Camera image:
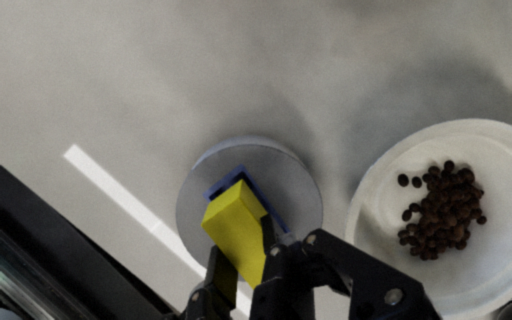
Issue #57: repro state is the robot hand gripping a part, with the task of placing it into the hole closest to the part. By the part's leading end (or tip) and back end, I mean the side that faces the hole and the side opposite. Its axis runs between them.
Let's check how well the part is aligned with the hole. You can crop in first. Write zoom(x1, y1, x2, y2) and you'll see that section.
zoom(170, 130, 360, 320)
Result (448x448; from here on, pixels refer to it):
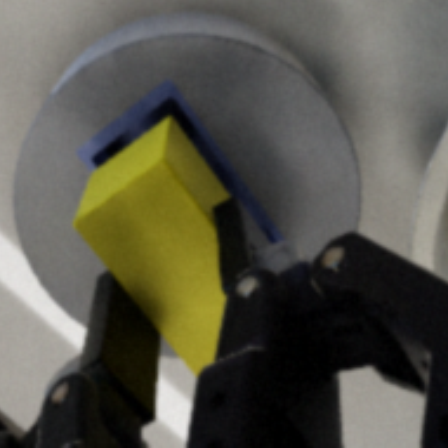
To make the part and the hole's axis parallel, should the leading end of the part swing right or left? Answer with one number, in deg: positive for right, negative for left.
-1
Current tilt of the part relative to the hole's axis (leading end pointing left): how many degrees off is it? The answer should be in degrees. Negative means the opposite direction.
-1
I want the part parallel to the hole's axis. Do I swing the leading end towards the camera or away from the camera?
Away
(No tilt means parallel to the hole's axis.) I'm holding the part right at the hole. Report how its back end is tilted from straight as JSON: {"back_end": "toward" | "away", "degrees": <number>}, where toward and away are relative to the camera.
{"back_end": "away", "degrees": 5}
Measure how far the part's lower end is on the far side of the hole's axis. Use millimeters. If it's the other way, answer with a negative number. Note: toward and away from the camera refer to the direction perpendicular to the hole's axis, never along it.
0.1
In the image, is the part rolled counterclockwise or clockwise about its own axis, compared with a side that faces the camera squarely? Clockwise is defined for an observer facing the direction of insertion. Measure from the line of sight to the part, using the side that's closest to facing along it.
Counterclockwise
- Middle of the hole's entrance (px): (188, 205)
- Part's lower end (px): (188, 220)
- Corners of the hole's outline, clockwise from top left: (86, 153), (173, 96), (287, 255), (203, 307)
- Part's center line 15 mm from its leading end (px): (188, 249)
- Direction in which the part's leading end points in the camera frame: [-0.01, -0.31, 0.95]
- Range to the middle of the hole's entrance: 22.2 cm
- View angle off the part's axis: 30°
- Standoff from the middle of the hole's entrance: 10.4 mm
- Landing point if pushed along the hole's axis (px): (188, 205)
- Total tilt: 5°
